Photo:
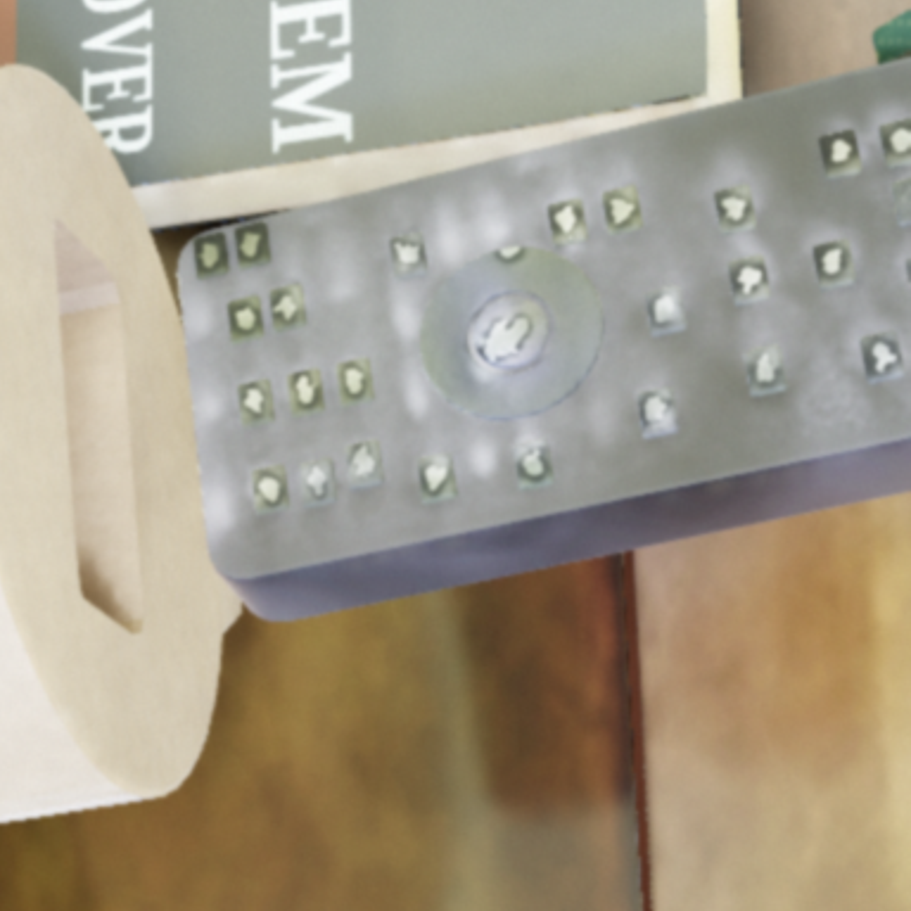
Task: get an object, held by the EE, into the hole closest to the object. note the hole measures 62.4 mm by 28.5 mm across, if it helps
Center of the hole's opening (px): (99, 429)
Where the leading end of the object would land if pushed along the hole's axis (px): (92, 459)

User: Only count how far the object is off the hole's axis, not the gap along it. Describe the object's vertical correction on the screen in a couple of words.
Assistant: Move it up
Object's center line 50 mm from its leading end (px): (534, 362)

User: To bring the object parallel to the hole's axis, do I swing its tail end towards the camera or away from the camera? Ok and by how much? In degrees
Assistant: Towards, 3.1°
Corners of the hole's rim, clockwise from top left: (52, 213), (118, 277), (145, 643), (78, 594)
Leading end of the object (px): (211, 435)
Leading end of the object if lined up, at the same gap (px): (217, 405)
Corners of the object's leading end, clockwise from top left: (171, 248), (215, 307), (252, 623), (207, 575)

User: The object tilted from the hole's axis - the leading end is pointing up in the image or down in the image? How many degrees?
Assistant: Down, 1.4°

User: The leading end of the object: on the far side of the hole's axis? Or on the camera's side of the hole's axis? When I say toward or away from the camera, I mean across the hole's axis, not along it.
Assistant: Camera's side

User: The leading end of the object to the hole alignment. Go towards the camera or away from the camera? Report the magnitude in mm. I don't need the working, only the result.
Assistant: Away, 6.1 mm

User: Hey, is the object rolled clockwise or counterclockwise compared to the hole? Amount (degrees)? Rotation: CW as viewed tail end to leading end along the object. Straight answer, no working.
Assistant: Clockwise, 3.1°
